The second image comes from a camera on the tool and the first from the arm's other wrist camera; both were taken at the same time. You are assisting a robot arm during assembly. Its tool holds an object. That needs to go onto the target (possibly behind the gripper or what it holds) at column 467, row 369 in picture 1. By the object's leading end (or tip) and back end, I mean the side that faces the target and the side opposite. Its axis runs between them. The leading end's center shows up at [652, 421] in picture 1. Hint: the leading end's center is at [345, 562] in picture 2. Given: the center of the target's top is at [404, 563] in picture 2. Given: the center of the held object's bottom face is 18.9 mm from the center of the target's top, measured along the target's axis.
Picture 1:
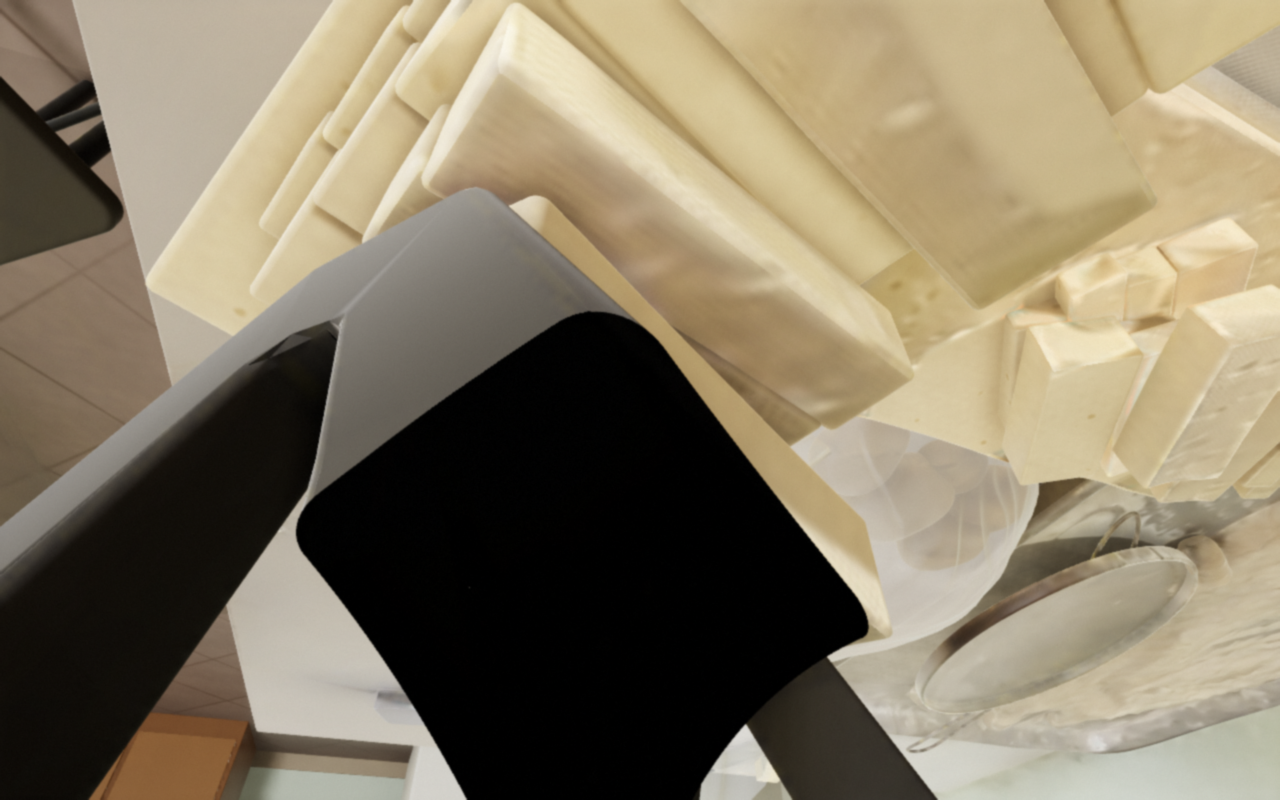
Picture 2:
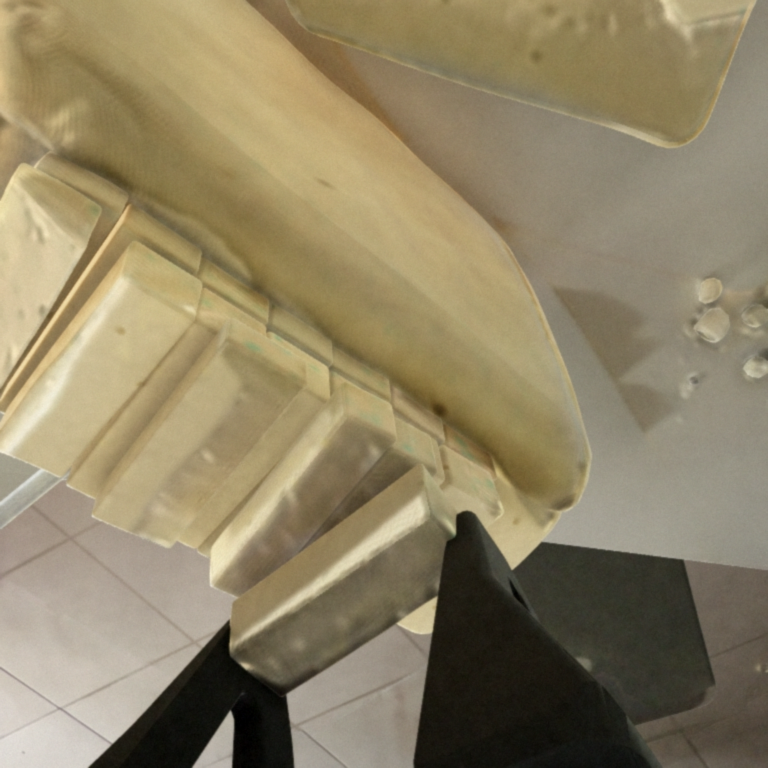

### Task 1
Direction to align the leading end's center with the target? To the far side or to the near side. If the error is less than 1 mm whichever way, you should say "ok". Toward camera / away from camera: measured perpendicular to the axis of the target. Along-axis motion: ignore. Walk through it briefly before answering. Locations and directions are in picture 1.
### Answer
Picture 1: leading end at [652, 421], target at [467, 369]
Picture 2: leading end at [345, 562], target at [404, 563]
Let g be the gap along the axis, d the offset away from picture 1's camera, and s the offset to the right in picture 1
s ≈ 19.7 mm
In picture 1 it looks 0.6 mm out along the axis: 0.72 g + 0.68 d - 0.11 s = 0.6
In picture 2 it looks -11.0 mm across the axis (right is positive): 0.97 d + 0.22 s = -11.0
Solving: g = 18.8 mm, d = -15.8 mm
=> Far side
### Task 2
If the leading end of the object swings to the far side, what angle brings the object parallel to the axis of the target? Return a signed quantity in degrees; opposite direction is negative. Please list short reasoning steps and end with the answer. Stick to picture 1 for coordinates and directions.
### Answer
If it were straight, the object would be seen about 49° from end-on
It's seen about 48° from end-on
Its back end leans 49 - 48 = 1° to the near side, so its leading end points to the far side
=> -1
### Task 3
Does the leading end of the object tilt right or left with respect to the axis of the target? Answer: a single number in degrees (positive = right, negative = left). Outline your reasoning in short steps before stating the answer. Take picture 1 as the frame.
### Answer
Leading end at [652, 421]
10 mm back along its center line: [652, 514]
If it were straight, that would be at [654, 514]
The difference has a component of 3.1 px left
At about 12.26 px/mm, that's 3.1 / 12.26 = 0.3 mm
Its back end leans asin(0.3 / 10) = 2° that way, so its leading end points right
=> 2
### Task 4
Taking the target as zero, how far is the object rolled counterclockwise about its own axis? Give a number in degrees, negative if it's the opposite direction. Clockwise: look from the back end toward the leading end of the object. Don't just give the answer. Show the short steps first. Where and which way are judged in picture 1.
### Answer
Across its leading end, its midline runs from [584, 456] to [730, 380]
Matched to the target, that would run from [591, 461] to [724, 374]
So it's rolled about 7° clockwise
=> -7
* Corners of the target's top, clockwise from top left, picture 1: [305, 205], [650, 428], [574, 477], [242, 296]
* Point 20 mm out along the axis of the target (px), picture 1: [433, 506]
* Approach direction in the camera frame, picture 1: [0.00, -0.73, 0.68]
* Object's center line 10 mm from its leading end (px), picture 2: [347, 604]
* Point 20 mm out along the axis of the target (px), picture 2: [415, 636]
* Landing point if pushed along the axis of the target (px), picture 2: [340, 494]
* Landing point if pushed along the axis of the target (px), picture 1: [649, 291]
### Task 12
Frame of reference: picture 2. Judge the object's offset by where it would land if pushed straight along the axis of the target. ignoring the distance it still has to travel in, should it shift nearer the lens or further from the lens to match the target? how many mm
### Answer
further from the lens, 22.2 mm
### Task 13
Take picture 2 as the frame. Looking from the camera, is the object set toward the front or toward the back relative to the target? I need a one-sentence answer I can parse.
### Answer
It is set toward the front.
